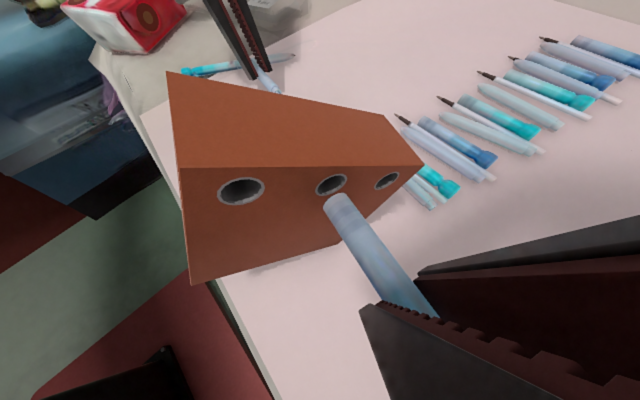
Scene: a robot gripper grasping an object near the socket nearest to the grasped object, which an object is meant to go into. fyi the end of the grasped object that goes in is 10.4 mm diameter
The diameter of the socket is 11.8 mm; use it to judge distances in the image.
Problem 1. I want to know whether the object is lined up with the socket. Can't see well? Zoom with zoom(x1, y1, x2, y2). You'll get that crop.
zoom(250, 150, 410, 310)
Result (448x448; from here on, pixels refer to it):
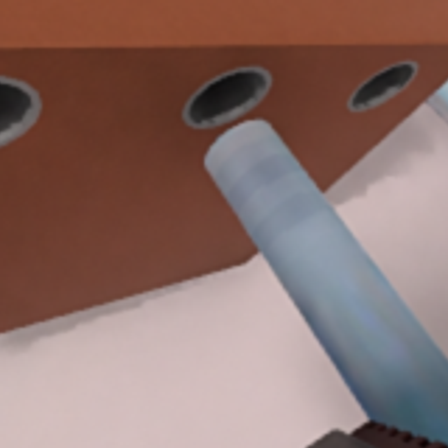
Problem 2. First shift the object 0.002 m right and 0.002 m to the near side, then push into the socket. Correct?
Not yet. Swing the object's tail end 7° left and 4° to the far side, pivoting on its leading end. Then make that move, and slide it straight in.
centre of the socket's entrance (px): (227, 99)
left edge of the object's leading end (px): (205, 168)
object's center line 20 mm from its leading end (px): (323, 267)
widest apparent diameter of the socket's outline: 85 px
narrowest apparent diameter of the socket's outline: 40 px
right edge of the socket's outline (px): (265, 78)
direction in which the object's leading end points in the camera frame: [-0.48, -0.72, 0.50]
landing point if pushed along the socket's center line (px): (218, 109)
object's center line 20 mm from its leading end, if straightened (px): (307, 279)
